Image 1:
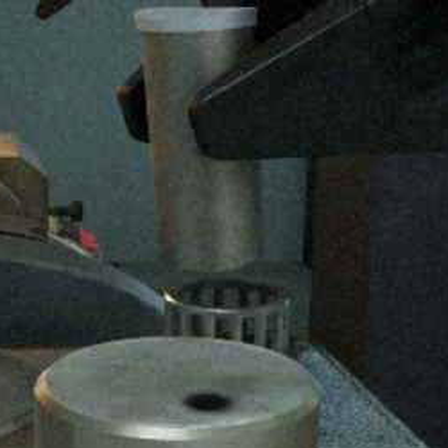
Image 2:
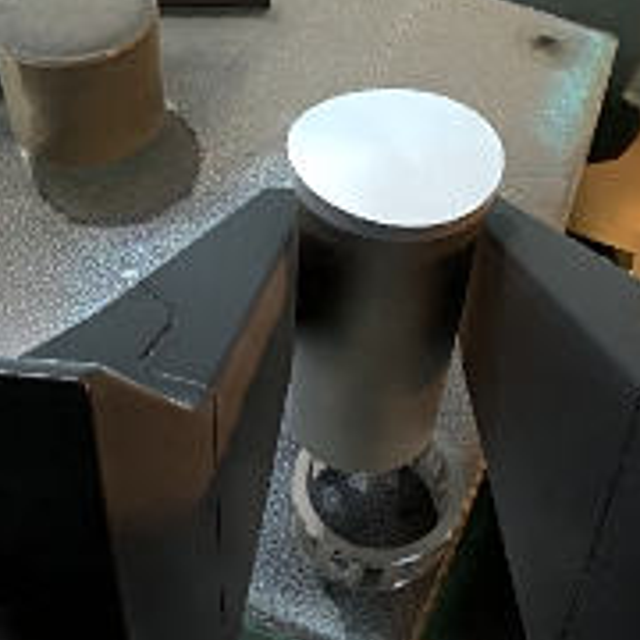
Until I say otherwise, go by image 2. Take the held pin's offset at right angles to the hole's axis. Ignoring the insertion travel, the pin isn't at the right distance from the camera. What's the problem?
It's too far from the camera.
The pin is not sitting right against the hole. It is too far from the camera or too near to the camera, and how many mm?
Too far from the camera, by 5.4 mm.
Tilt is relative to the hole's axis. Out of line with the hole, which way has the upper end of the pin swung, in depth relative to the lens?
Away from the lens
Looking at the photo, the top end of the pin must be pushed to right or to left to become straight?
right
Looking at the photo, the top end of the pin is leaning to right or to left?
left
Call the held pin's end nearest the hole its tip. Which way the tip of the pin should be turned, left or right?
It should be turned to the left.
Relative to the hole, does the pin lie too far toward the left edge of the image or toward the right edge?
It lies too far toward the left edge.
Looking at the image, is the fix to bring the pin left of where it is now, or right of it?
The fix is to bring it right.
